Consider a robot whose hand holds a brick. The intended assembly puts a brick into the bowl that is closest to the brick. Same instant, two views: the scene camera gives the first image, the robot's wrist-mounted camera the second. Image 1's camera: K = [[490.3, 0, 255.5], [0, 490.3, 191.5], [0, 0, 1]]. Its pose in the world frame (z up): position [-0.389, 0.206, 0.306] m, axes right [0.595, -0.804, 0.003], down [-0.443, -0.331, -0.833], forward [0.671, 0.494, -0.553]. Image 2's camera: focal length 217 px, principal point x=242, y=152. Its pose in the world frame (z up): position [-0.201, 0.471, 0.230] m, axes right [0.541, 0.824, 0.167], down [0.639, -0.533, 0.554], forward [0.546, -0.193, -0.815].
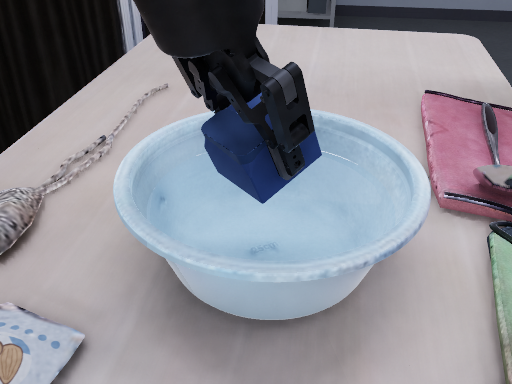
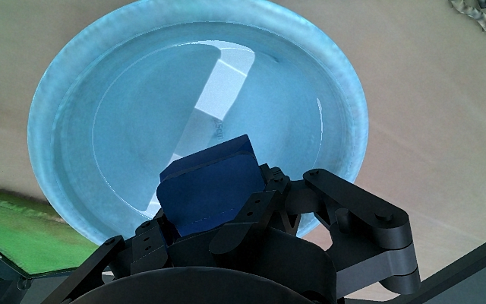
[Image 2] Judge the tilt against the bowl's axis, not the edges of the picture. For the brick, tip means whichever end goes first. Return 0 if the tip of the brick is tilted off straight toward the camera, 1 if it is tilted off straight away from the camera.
1

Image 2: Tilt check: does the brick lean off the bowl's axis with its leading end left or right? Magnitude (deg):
6° right

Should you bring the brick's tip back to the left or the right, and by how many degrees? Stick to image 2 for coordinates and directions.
The left, 6°

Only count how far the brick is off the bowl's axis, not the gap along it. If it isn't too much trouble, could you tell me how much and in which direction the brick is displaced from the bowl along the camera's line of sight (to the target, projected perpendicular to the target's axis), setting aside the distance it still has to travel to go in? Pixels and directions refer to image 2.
1.7 mm toward the camera
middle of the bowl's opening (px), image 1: x=270, y=181
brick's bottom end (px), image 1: x=268, y=163
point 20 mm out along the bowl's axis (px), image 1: x=271, y=160
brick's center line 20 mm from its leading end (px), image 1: x=261, y=147
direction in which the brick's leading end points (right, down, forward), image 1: [0.30, 0.64, 0.71]
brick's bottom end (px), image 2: x=223, y=184
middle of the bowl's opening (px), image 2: x=219, y=173
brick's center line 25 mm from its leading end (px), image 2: x=221, y=197
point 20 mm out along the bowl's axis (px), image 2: x=221, y=189
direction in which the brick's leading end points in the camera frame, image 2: [-0.04, -0.22, 0.98]
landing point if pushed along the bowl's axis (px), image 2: x=221, y=172
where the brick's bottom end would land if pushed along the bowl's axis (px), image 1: x=268, y=180
